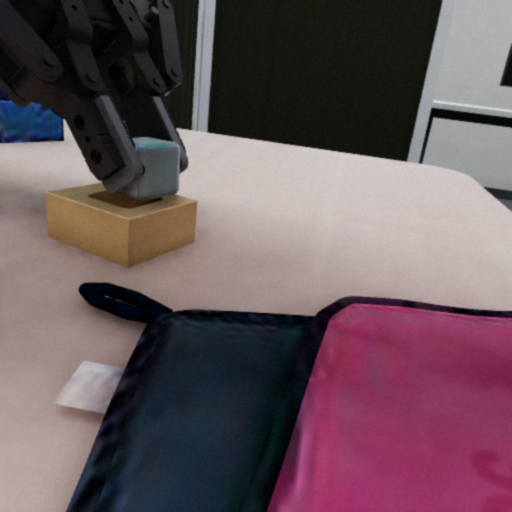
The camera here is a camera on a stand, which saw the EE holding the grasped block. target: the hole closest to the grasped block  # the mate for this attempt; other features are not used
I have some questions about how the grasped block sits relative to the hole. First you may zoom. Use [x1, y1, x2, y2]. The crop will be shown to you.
[50, 110, 250, 310]
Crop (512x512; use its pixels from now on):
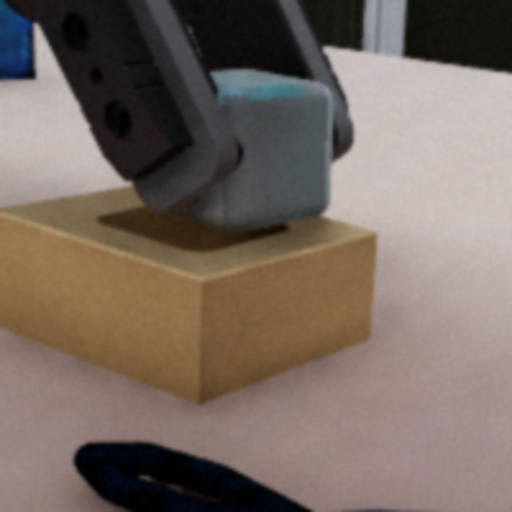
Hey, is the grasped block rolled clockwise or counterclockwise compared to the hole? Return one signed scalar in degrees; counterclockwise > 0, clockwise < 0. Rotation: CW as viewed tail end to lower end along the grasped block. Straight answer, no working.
-9
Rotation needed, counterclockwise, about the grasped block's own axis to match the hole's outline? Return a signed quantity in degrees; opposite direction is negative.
9
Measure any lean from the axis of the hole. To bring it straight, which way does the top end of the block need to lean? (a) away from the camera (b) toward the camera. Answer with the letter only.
b
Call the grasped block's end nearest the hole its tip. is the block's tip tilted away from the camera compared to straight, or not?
no
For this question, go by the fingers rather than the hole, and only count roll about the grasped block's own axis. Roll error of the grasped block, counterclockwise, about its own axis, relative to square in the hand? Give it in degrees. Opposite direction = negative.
-9
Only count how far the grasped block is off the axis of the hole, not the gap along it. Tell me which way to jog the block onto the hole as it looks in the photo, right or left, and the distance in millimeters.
Left, 8.8 millimeters
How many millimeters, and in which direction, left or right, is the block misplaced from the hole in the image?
8.8 mm, right
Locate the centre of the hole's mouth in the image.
(194, 223)
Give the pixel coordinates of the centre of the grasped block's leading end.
(242, 214)
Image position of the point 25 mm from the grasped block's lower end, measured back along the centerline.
(241, 79)
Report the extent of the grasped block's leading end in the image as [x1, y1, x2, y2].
[146, 194, 337, 237]
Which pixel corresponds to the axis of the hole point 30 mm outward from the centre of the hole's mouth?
(197, 62)
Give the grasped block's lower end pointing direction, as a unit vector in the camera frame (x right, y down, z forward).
[-0.07, 0.94, 0.34]
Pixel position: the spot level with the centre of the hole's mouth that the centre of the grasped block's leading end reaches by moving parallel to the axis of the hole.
(242, 229)
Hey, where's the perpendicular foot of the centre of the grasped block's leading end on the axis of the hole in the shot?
(194, 208)
